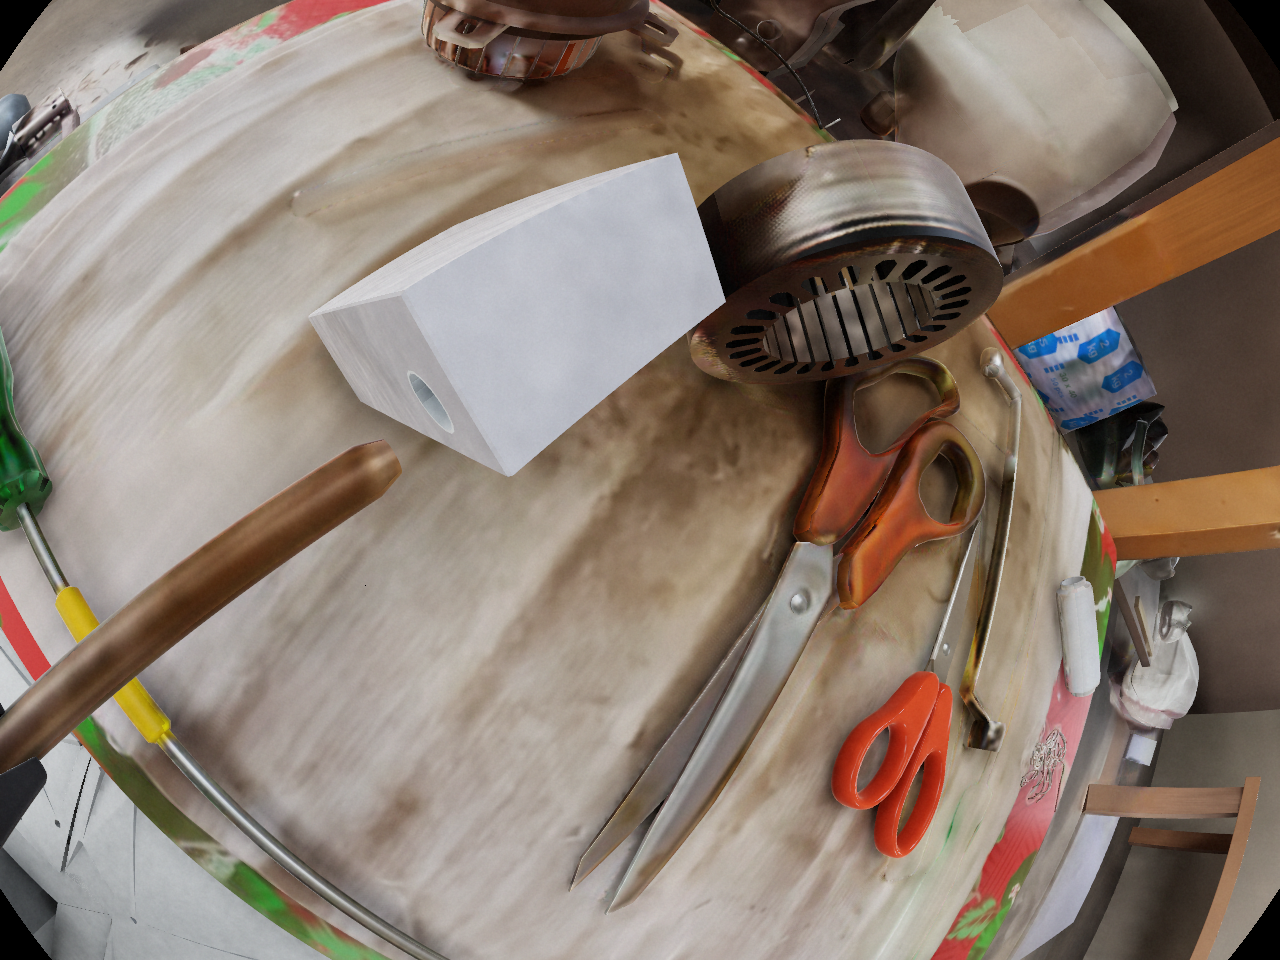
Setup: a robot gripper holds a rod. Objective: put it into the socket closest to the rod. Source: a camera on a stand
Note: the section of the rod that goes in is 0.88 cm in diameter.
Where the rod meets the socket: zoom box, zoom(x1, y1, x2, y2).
zoom(210, 290, 540, 620)
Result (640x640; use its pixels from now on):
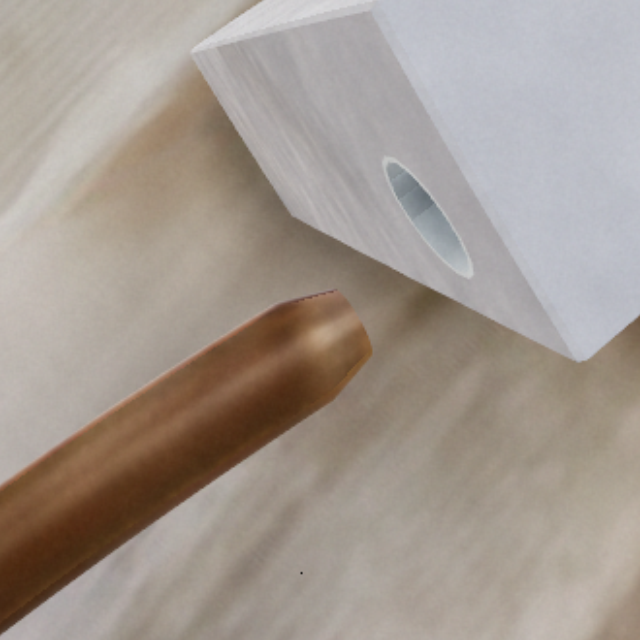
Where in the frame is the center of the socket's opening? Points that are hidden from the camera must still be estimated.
(426,218)
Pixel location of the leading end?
(351,323)
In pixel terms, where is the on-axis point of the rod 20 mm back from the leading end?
(139,459)
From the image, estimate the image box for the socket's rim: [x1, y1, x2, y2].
[386, 162, 469, 272]
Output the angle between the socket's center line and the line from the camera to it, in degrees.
77
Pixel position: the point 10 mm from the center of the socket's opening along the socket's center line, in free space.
(326,297)
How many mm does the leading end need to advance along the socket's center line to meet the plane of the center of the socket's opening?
9 mm
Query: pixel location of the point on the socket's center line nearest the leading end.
(333,292)
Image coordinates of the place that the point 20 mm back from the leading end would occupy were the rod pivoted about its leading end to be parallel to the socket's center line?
(162,488)
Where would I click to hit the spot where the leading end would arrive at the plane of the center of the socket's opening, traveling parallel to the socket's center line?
(440,251)
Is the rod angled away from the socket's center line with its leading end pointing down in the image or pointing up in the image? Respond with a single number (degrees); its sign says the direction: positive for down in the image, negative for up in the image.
8
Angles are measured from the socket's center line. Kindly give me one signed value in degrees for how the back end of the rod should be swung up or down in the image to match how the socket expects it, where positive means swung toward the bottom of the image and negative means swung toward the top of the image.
+8°
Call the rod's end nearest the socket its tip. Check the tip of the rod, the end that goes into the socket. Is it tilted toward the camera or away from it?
Away from it
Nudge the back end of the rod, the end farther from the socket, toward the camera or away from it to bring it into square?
Away from it
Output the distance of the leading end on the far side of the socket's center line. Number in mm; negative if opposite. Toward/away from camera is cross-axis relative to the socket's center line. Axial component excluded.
3
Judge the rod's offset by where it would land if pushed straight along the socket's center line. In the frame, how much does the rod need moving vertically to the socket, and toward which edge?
3 mm, toward the top edge
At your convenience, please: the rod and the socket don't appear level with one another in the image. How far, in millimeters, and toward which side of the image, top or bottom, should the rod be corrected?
Toward the top, 3 mm
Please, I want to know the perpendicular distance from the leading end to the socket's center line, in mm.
4
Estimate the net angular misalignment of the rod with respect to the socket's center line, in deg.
11
